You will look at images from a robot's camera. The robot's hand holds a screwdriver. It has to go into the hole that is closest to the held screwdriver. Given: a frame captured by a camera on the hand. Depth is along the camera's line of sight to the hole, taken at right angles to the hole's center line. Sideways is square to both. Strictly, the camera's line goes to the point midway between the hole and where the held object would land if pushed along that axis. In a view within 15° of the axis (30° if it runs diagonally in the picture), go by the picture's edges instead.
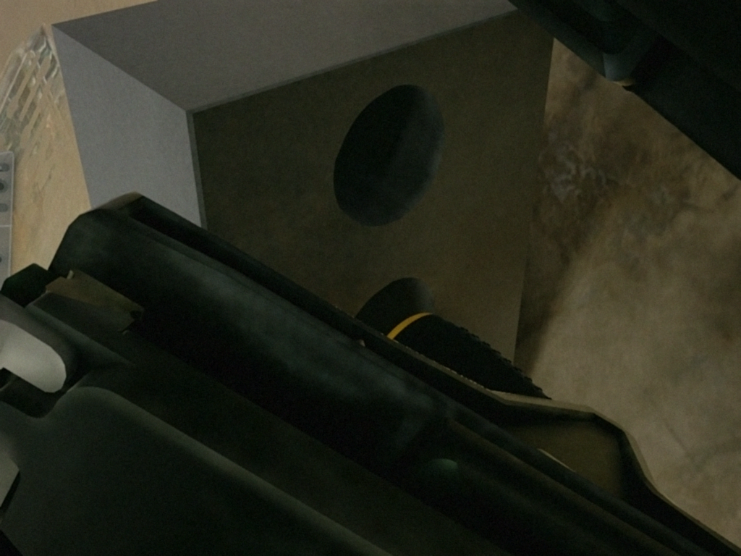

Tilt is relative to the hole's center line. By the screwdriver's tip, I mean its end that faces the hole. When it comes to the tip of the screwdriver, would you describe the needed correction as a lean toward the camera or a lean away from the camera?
Away
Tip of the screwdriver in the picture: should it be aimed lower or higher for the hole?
lower
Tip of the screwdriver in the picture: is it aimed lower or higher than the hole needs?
higher
